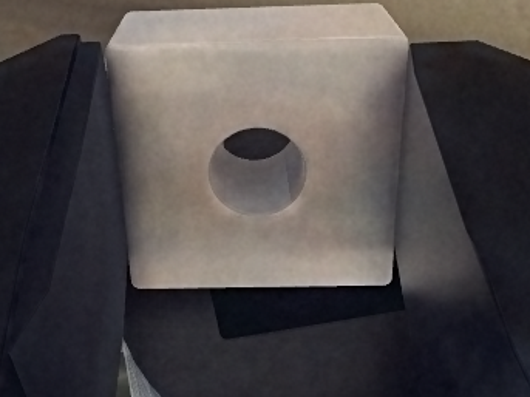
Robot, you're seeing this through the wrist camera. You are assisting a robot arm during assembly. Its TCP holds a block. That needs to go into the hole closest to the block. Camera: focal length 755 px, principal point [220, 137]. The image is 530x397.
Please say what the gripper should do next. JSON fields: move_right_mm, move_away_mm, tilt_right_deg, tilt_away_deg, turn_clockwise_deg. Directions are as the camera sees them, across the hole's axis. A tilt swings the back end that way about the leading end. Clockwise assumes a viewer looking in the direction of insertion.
{"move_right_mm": 9.0, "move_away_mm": 2.6, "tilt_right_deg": 1, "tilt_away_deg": -13, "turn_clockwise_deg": -11}
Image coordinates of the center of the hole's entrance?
[331, 268]
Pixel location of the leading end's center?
[259, 254]
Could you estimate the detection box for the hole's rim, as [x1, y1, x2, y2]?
[199, 208, 477, 340]
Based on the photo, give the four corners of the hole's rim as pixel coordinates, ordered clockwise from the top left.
[199, 242], [423, 208], [477, 297], [221, 340]
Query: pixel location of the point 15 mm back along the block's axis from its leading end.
[257, 142]
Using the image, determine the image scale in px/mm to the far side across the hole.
5.7
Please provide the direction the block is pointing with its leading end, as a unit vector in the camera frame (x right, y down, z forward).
[0.03, 0.92, 0.38]
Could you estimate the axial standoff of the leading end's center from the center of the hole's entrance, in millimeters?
4
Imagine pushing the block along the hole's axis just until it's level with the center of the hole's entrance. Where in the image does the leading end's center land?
[259, 279]
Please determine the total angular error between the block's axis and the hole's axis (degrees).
13
